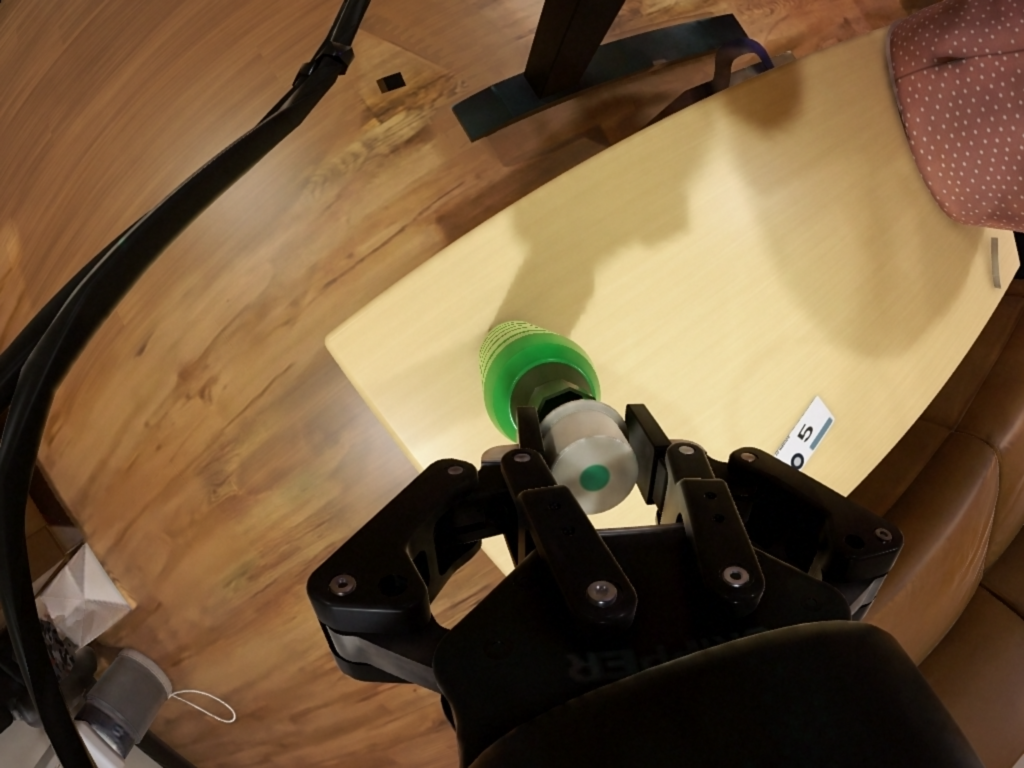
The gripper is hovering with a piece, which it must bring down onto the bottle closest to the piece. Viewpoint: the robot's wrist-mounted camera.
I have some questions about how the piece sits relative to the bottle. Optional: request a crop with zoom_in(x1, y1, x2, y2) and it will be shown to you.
zoom_in(470, 330, 660, 520)
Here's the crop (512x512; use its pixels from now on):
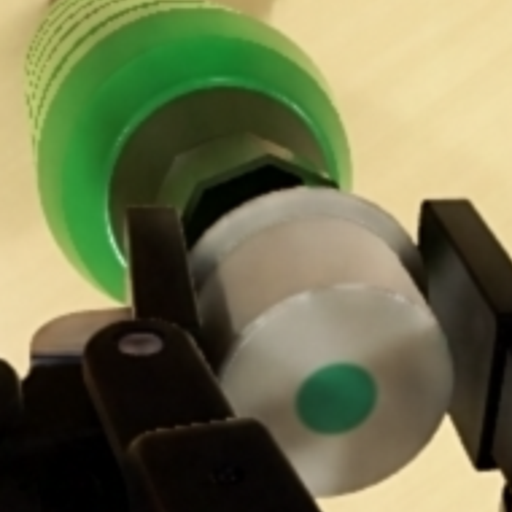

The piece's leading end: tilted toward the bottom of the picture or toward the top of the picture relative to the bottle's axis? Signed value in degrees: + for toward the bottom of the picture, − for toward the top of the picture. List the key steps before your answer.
Leading end at [299, 308]
20 mm back along its center line: [331, 384]
If it were straight, that would be at [339, 360]
The difference has a component of 25.0 px toward the bottom of the picture
At about 7.71 px/mm, that's 25.0 / 7.71 = 3.2 mm
Its tail end leans asin(3.2 / 20) = 9° that way, so its leading end points toward the top of the picture
=> -9

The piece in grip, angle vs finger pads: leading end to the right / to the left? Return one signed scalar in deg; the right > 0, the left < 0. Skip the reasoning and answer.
-2

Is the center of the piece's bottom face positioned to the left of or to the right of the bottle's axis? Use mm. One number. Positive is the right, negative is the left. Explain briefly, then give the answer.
Leading end at [299, 308], bottle at [263, 252]
Gap along the axis ≈ 14.0 mm
Pushed straight on, it lands at [275, 279]
Its miss has a component of 12.7 px to the right
Scale that way ≈ 6.67 px/mm
Offset = 12.7 / 6.67 = 1.9 mm
=> 1.9

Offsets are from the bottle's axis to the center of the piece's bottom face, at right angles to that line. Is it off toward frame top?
No

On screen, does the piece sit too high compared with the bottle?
No

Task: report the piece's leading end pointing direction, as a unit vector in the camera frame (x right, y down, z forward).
[-0.06, -0.34, 0.94]

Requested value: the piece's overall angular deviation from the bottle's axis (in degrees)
10
